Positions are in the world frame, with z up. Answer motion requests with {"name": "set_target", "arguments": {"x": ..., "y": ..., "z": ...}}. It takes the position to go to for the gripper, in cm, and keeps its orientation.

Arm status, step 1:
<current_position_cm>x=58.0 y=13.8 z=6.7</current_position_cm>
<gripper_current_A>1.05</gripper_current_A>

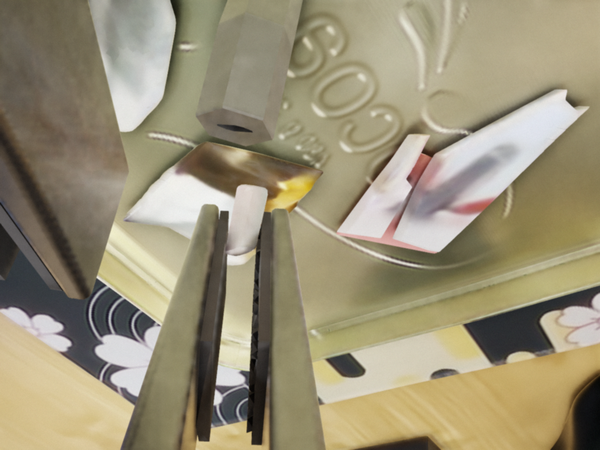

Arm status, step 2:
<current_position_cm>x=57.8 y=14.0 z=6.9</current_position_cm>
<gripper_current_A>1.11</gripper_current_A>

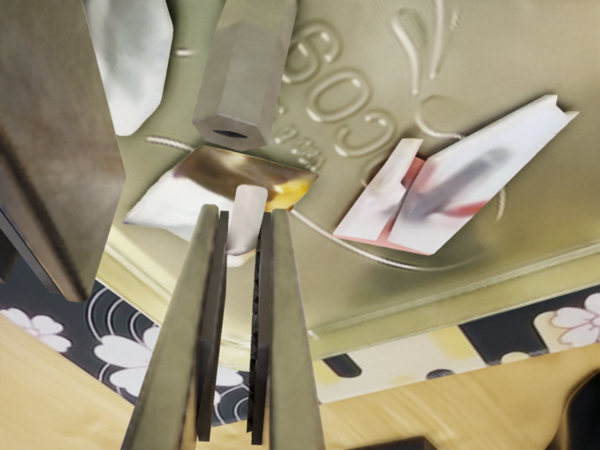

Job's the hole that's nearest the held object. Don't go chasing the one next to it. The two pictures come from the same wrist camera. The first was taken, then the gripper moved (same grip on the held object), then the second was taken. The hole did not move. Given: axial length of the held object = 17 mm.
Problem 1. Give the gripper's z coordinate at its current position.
6.9
